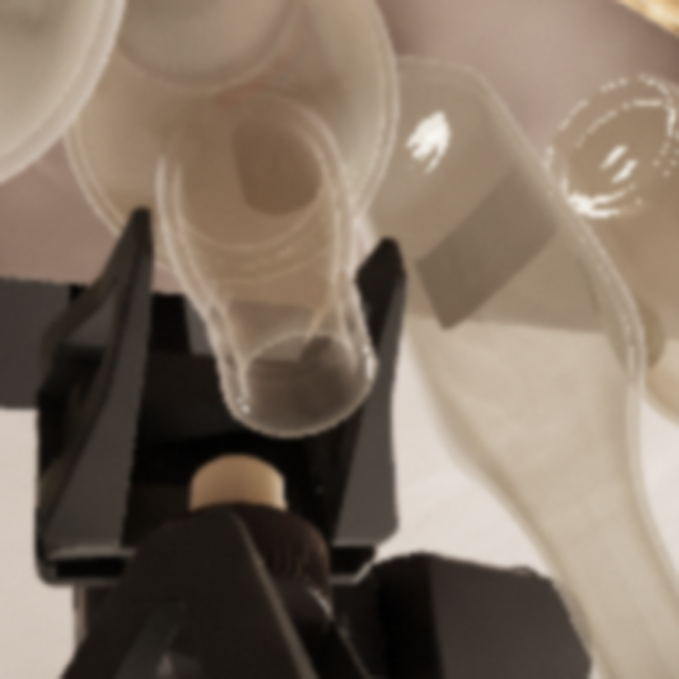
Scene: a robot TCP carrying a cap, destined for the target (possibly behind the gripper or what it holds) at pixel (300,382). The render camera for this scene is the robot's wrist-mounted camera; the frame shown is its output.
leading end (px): (237, 483)
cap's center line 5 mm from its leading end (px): (237, 507)
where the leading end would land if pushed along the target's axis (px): (219, 378)

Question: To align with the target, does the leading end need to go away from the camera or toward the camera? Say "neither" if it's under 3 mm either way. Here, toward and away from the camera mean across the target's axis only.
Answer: away

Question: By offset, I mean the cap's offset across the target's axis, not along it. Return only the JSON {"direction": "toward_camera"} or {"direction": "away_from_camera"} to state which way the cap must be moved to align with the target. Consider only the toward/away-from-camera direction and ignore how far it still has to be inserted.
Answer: {"direction": "away_from_camera"}
